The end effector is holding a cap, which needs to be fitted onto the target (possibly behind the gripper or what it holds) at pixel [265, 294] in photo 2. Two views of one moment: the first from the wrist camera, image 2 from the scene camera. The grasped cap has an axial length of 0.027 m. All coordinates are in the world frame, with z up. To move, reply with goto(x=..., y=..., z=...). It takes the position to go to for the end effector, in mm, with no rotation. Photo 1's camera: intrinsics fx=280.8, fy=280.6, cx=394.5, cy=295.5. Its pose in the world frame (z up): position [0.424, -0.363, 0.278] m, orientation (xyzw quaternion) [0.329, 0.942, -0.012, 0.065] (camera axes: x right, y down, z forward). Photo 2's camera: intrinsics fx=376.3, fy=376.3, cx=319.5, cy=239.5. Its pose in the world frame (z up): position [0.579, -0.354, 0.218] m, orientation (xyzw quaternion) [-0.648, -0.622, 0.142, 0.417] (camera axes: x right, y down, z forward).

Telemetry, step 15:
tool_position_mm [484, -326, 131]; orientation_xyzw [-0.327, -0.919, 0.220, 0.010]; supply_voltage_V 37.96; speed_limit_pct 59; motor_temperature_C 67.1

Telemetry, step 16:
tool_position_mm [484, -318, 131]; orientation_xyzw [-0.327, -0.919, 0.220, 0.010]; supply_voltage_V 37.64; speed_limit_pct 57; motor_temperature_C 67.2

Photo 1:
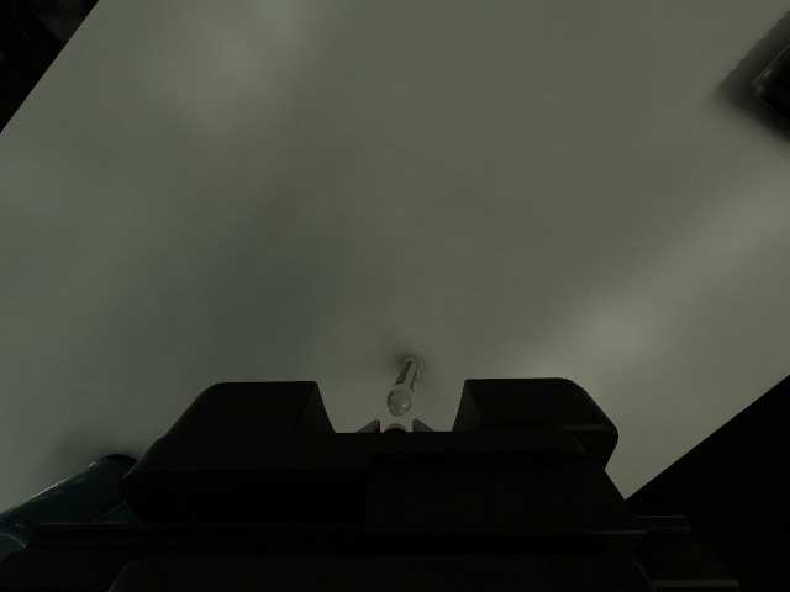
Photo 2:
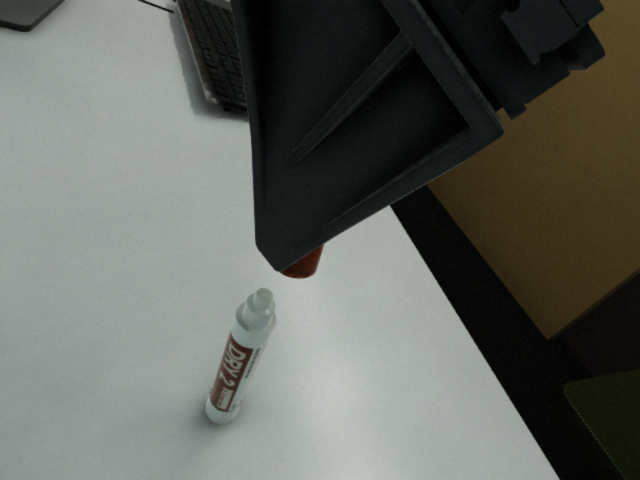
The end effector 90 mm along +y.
goto(x=484, y=-228, z=131)
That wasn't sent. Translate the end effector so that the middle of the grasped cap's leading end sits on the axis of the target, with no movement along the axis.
goto(x=482, y=-325, z=131)
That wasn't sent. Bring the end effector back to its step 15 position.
goto(x=484, y=-326, z=131)
